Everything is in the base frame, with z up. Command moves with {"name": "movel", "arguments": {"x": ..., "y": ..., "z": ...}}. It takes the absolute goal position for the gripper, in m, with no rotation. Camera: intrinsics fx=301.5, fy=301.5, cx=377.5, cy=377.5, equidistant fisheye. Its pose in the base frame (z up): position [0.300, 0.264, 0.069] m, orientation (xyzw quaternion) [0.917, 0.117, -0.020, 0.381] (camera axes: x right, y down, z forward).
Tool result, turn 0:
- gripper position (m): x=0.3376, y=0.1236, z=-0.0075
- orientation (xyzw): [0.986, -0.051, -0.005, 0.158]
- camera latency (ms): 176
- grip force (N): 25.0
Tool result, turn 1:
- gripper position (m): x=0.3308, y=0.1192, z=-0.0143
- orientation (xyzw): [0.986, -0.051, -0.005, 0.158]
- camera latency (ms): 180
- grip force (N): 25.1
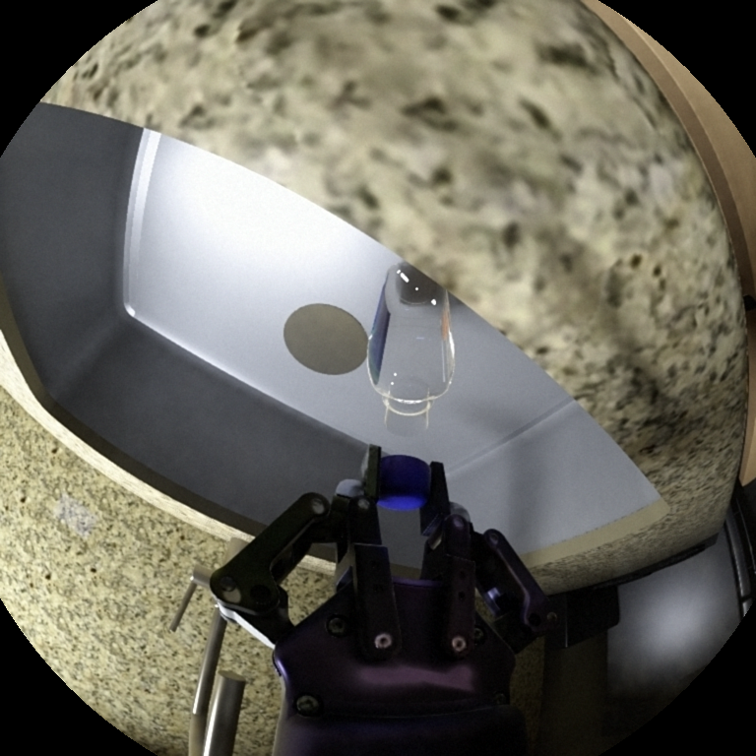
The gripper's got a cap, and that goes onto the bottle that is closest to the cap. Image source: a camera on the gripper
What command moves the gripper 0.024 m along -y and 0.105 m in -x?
{"name": "movel", "arguments": {"x": 0.2258, "y": 0.0952, "z": -0.0143}}
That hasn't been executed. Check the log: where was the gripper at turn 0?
x=0.3376, y=0.1236, z=-0.0075
